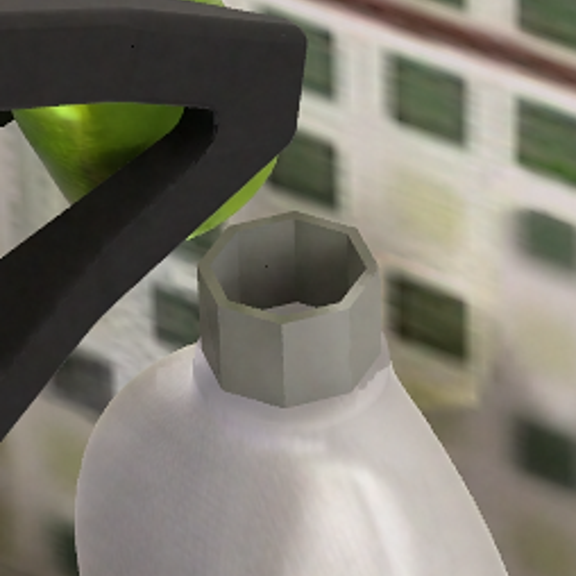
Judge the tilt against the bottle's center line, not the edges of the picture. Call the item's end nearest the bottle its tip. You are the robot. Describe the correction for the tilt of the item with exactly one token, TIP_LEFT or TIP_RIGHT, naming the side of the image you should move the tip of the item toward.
TIP_LEFT
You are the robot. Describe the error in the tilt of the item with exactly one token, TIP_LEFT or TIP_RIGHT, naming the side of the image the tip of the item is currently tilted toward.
TIP_RIGHT
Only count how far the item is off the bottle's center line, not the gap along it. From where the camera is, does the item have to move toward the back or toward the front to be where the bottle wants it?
back
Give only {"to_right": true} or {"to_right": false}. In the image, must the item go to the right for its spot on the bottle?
{"to_right": true}
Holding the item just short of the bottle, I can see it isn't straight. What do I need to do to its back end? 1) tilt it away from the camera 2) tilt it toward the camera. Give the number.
1
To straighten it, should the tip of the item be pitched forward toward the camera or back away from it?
The tip should be pitched forward toward the camera.
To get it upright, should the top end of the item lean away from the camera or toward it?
away
